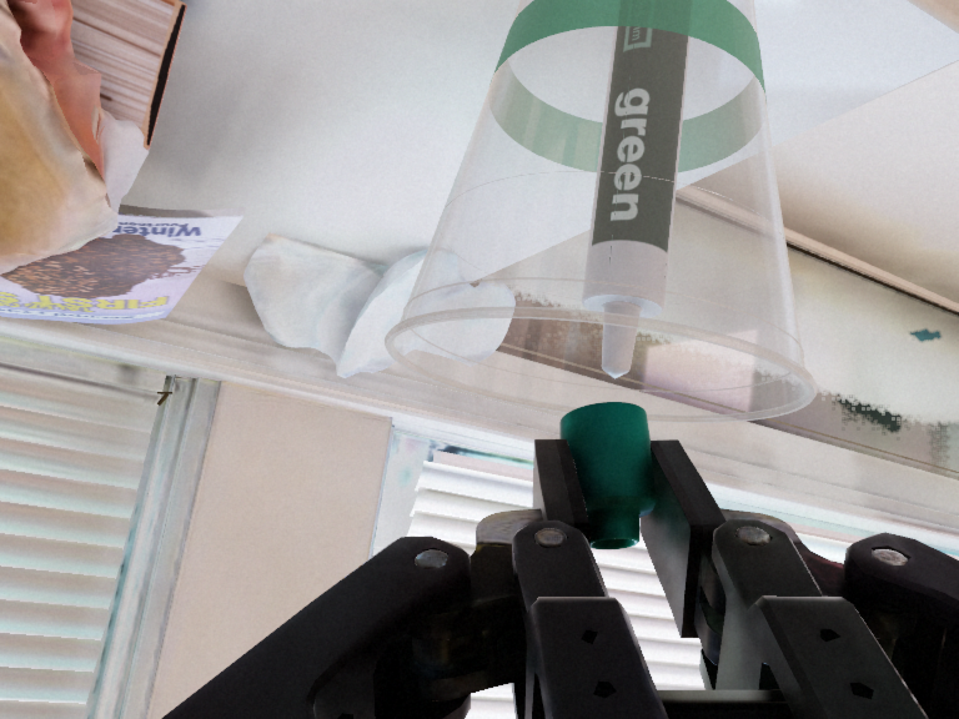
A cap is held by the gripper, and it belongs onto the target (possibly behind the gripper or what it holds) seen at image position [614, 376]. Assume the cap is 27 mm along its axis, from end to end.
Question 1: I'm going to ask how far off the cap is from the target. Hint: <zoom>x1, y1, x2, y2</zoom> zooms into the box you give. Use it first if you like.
<zoom>500, 330, 710, 540</zoom>
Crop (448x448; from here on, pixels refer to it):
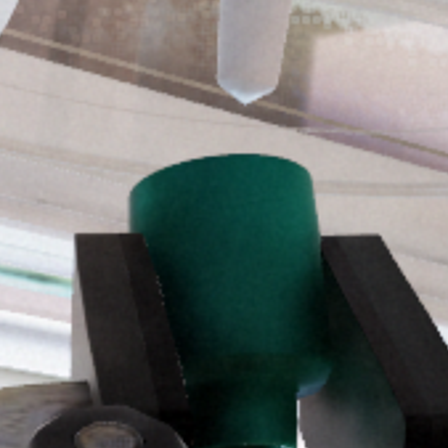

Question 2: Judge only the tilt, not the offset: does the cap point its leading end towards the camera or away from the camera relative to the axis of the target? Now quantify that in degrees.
13 deg away

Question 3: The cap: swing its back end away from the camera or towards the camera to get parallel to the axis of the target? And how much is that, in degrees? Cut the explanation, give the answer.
13 deg away

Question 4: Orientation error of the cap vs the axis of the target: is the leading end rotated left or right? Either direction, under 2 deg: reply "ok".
Left

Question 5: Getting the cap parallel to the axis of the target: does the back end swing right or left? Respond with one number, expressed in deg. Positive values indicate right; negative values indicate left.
-10
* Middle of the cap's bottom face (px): (218, 184)
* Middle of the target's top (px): (244, 98)
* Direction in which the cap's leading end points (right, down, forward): [-0.01, -0.89, 0.45]

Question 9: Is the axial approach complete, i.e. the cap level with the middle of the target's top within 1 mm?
No
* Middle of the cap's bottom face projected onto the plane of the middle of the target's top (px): (228, 97)
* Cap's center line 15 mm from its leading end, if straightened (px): (201, 334)
